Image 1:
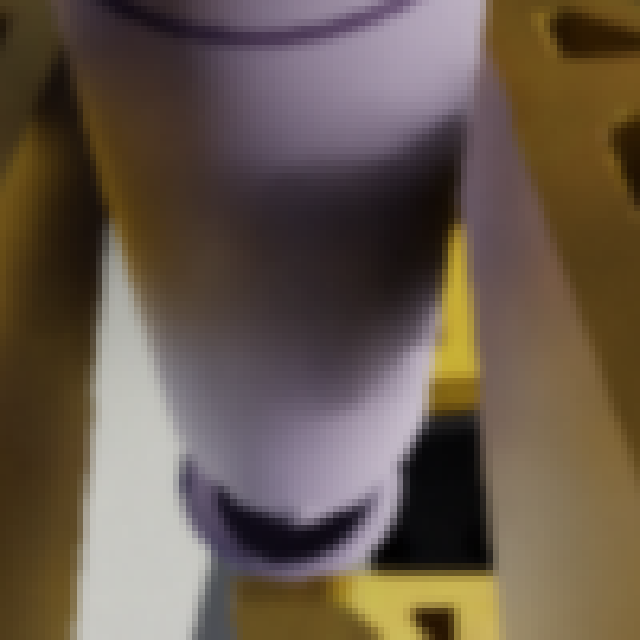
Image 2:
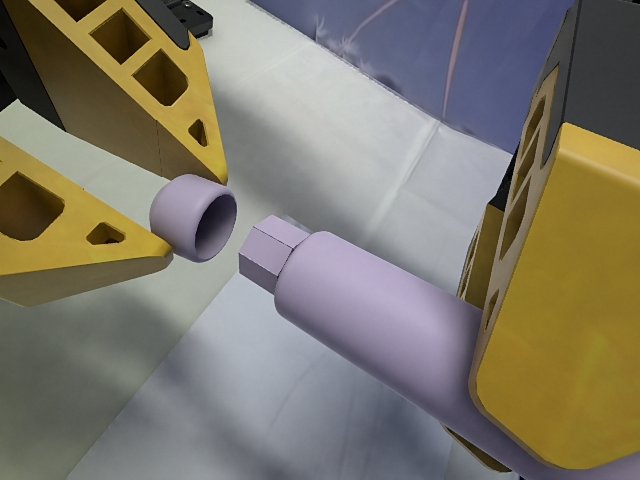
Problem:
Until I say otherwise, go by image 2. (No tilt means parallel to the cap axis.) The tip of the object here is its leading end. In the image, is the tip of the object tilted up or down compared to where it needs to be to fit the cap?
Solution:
up
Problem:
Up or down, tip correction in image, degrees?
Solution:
Down 7°
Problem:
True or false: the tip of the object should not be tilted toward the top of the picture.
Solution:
True
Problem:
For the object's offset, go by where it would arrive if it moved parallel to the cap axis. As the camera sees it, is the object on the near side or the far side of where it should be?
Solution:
the near side
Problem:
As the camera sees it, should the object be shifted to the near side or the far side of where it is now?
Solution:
the far side
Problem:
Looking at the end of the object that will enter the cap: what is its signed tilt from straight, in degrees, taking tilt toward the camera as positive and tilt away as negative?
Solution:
-11°
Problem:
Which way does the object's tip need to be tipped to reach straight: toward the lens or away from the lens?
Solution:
Toward the lens, by 11°.
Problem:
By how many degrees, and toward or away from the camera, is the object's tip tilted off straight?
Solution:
11 degrees, away from the camera.
